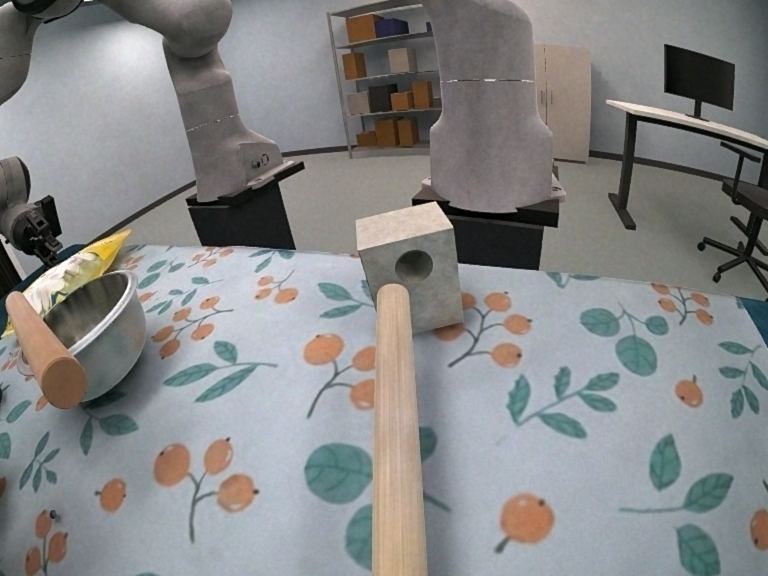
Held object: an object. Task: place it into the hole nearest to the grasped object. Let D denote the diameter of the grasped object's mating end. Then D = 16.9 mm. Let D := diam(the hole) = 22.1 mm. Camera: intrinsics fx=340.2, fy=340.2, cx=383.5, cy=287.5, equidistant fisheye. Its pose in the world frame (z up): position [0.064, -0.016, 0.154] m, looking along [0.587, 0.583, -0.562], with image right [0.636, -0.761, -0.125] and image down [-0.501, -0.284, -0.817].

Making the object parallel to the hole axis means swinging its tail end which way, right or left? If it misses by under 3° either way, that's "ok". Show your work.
Leading end at [392, 295]
50 mm back along its center line: [395, 369]
If it were straight, that would be at [407, 362]
The difference has a component of 13.8 px left
At about 2.35 px/mm, that's 13.8 / 2.35 = 5.9 mm
Its tail end leans asin(5.9 / 50) = 7° that way, so its leading end points right
Answer: Right
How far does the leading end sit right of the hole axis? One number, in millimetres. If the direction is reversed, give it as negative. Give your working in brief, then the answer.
Leading end at [392, 295], hole at [414, 267]
Gap along the axis ≈ 16.4 mm
Pushed straight in, it lands at [389, 278]
Its miss has a component of 27.0 px left
Scale that way ≈ 1.75 px/mm
Offset = 27.0 / 1.75 = 15.4 mm
Answer: -15.4
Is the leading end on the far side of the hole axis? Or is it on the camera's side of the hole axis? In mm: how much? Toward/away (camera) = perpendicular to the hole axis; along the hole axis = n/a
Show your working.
Leading end at [392, 295], hole at [414, 267]
Gap along the axis ≈ 16.4 mm
Pushed straight in, it lands at [389, 278]
Its miss has a component of 4.9 px away from the camera
Scale that way ≈ 1.48 px/mm
Offset = 4.9 / 1.48 = 3.3 mm
Answer: Far side, 3.3 mm
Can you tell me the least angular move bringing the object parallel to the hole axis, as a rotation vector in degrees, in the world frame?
[-3, 3, 6]
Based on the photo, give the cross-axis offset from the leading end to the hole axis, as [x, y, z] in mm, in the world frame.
[10.6, -10.4, 5.3]
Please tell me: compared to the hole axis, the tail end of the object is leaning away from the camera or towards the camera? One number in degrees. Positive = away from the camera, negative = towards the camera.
+3
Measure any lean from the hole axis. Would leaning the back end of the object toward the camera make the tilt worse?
No
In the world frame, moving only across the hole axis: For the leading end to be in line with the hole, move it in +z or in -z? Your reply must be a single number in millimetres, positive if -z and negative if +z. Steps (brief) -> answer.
Move right ≈ 15.5 mm, along [0.71, -0.69, 0.13]
Move away from the camera ≈ -3.3 mm, along [0.09, -0.09, -0.99]
z: 15.5 × 0.13 + -3.3 × -0.99 = 5.3 mm
Answer: -5.3
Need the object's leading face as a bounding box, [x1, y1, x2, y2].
[377, 282, 408, 307]
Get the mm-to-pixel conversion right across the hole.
1.8
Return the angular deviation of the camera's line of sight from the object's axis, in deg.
40°
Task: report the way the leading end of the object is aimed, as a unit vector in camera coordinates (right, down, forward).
[0.00, -0.62, 0.79]
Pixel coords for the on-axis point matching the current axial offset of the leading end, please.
[419, 282]
